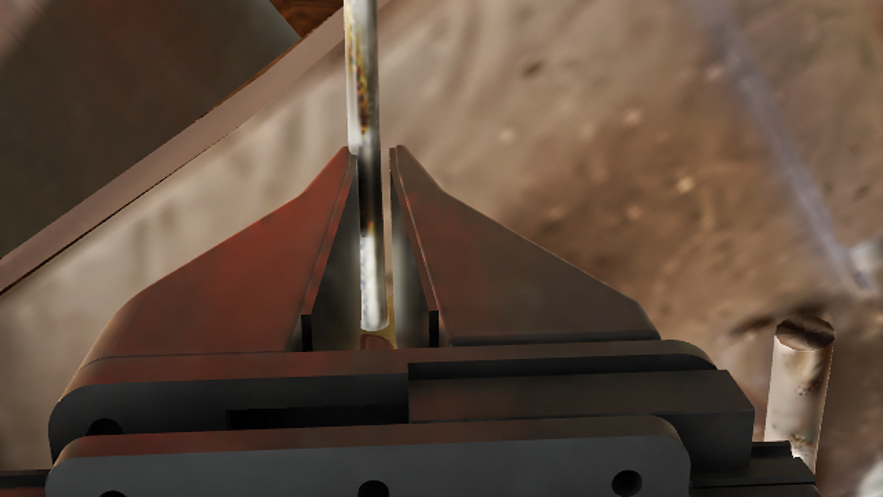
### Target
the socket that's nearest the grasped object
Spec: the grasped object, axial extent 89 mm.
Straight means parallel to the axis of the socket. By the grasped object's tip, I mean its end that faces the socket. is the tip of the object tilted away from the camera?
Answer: no

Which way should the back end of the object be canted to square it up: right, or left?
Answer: It should be canted right.

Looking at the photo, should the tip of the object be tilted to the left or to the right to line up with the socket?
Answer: To the left.

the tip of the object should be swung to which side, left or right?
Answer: left

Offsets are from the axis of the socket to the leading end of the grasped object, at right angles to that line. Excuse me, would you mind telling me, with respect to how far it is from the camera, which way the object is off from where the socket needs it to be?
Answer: Too far from the camera
